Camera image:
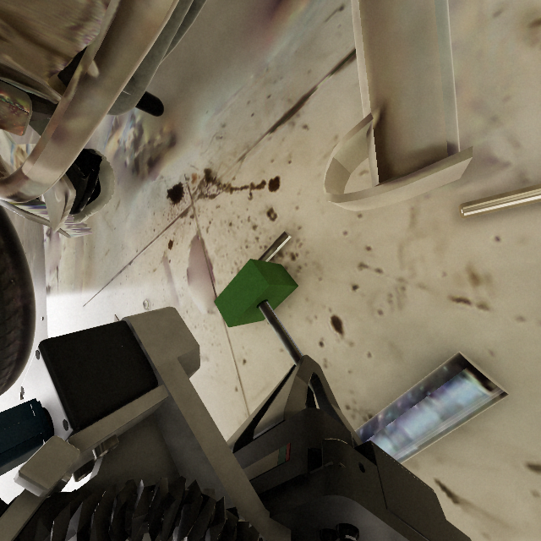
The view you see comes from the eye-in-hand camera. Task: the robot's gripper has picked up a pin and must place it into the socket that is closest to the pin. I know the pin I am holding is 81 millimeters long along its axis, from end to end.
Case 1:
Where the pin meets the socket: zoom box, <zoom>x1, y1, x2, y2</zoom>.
<zoom>210, 260, 310, 360</zoom>
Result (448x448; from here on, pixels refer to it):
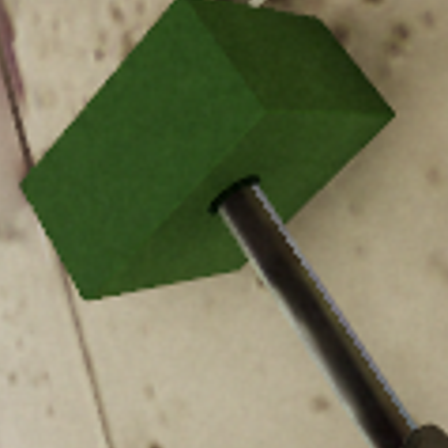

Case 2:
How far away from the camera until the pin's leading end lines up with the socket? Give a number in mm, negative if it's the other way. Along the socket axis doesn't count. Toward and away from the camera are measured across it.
-0.5

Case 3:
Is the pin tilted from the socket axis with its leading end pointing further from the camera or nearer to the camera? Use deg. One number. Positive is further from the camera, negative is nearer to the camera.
-1
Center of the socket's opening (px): [234, 195]
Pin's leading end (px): [238, 199]
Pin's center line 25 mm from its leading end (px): [311, 311]
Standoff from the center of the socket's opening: 1.1 mm
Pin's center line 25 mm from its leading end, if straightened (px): [312, 310]
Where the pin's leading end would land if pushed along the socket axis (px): [235, 195]
